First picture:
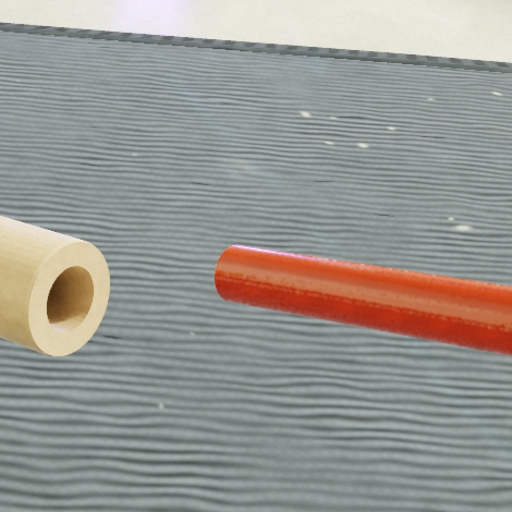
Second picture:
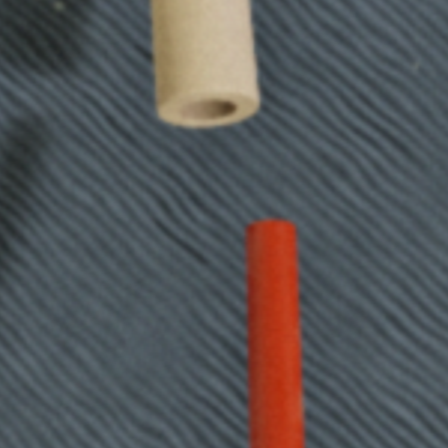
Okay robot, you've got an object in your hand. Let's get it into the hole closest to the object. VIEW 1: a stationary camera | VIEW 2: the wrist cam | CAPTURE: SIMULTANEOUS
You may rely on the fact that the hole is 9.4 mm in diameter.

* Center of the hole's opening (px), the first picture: (70, 299)
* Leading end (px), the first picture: (233, 273)
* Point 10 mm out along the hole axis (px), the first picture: (125, 317)
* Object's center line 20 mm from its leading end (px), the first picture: (361, 295)
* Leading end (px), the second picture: (270, 228)
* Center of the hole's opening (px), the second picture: (208, 110)
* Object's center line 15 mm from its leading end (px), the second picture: (273, 326)
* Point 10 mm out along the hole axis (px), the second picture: (213, 169)
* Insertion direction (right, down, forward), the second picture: [-0.09, -0.89, 0.46]
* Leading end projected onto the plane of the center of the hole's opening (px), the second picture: (256, 90)
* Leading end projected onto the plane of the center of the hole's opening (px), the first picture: (106, 236)
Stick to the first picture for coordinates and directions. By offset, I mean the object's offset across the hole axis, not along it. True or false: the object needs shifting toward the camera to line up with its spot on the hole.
True
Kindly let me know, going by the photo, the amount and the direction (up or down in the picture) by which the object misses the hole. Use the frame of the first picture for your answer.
Up, 10 mm
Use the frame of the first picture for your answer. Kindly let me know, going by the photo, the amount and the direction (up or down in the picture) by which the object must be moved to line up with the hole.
Down, 10 mm
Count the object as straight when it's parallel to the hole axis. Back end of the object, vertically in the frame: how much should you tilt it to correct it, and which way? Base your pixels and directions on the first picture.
4.6°, down
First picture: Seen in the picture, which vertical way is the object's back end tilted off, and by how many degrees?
Up, 4.6°
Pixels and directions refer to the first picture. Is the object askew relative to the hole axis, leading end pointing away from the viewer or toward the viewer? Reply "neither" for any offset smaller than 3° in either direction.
Away
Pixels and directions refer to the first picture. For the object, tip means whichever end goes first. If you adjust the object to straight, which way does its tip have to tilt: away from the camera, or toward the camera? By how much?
Toward the camera, 7.4 degrees
